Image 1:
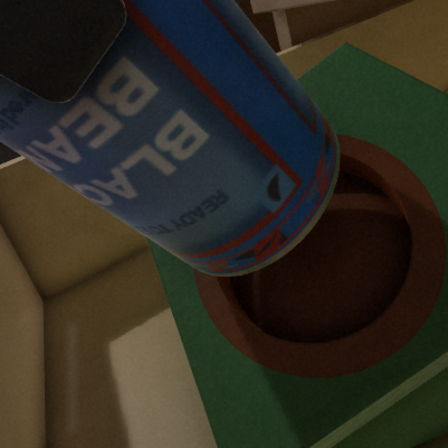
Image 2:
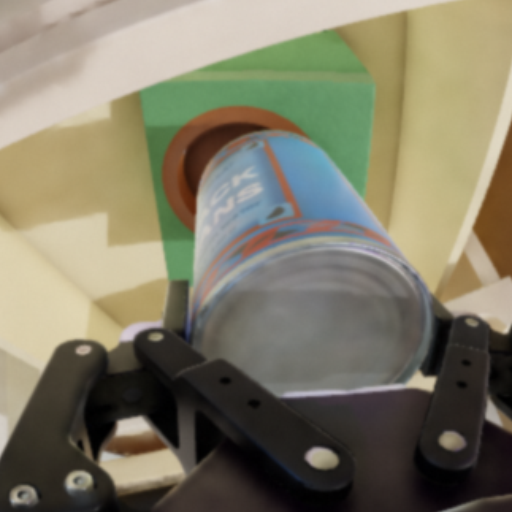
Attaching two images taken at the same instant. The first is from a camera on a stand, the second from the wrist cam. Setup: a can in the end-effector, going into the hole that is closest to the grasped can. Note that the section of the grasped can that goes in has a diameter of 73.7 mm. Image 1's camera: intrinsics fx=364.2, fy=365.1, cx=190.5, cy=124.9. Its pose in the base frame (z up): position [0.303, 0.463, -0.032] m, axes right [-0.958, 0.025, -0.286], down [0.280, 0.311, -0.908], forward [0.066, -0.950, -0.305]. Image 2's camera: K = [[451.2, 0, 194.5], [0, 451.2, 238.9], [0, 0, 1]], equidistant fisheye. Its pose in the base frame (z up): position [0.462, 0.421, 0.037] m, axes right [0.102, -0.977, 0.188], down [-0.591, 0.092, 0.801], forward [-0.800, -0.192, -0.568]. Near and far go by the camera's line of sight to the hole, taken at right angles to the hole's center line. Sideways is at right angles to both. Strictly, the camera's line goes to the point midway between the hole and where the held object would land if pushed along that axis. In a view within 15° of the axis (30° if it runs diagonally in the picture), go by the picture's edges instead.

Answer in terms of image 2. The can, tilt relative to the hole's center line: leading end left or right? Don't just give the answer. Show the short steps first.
Leading end at (270, 200)
50 mm back along its center line: (285, 249)
If it were straight, that would be at (262, 262)
The difference has a component of 19.7 px right
At about 2.42 px/mm, that's 19.7 / 2.42 = 8.1 mm
Its rear end leans asin(8.1 / 50) = 9° that way, so its leading end points left
Answer: left
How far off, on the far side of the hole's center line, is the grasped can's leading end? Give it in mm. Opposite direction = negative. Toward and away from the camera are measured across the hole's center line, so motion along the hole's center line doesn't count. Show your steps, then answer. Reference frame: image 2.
Image 2: leading end at (270, 200), hole at (242, 184)
Image 1: leading end at (246, 180), hole at (298, 231)
Let g be the gap along the axis, d the offset away from image 2's camera, and s the offset to the right in image 2
s ≈ 15.8 mm
In image 2 it looks 4.5 mm out along the axis: 0.5 g + 0.87 d - 0.05 s = 4.5
In image 1 it looks -4.3 mm across the axis (right is positive): 0.99 d + 0.15 s = -4.3
Solving: g = 22.3 mm, d = -6.7 mm
Answer: -6.7
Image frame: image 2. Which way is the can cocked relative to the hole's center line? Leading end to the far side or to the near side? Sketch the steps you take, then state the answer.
Leading end at (270, 200)
50 mm back along its center line: (285, 249)
If it were straight, that would be at (262, 262)
The difference has a component of 15.4 px to the near side
At about 1.93 px/mm, that's 15.4 / 1.93 = 8.0 mm
Its rear end leans asin(8.0 / 50) = 9° that way, so its leading end points to the far side
Answer: far side
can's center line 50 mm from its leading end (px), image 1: (154, 96)
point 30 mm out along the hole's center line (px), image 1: (270, 193)
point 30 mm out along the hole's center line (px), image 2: (236, 213)
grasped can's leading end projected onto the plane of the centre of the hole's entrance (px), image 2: (272, 179)
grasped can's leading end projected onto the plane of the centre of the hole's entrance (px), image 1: (267, 207)
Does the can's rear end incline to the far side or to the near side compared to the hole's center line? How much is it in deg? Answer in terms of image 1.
far side, 11°
